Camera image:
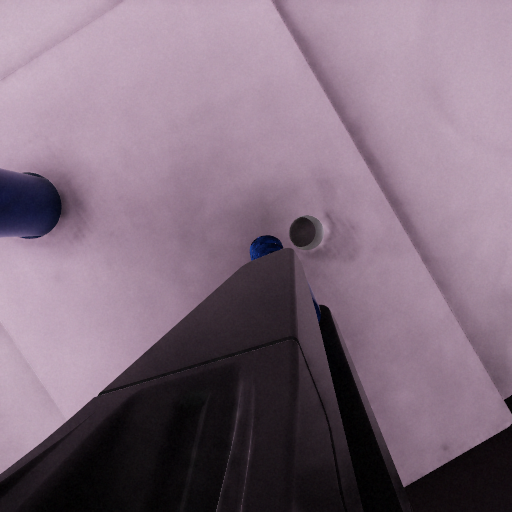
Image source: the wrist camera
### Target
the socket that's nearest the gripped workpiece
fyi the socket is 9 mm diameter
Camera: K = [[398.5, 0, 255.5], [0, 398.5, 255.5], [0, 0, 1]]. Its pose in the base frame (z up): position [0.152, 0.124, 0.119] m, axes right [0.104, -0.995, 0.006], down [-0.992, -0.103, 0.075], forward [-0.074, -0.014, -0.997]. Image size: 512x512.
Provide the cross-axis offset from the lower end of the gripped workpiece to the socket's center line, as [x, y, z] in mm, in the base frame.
[4.9, -10.6, 0.0]
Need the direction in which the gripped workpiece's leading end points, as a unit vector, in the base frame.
[0.40, 0.15, -0.90]
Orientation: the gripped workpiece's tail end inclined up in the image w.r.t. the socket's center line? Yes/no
No
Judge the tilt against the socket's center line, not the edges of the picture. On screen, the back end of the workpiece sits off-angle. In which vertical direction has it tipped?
Down
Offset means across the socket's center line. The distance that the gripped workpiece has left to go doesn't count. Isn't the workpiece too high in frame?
No
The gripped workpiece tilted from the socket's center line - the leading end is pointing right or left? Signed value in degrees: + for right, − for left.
-6
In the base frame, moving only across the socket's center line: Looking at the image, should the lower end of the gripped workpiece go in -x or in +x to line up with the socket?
+x
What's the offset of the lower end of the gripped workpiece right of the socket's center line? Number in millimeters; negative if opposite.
-11
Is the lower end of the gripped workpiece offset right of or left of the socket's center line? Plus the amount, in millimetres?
Left, 11 mm
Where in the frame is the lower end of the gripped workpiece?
[265, 249]
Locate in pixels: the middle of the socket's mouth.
[306, 232]
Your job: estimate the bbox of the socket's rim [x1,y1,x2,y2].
[289, 215, 323, 249]
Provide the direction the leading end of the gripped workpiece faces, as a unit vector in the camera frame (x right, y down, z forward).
[-0.12, -0.48, 0.87]
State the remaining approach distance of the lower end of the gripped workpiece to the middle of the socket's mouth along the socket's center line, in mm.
Unclear from nearly end-on: roughly 6 to 18 mm. A look from the side would settle it.
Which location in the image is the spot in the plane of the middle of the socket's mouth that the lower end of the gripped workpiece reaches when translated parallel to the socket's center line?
[264, 247]
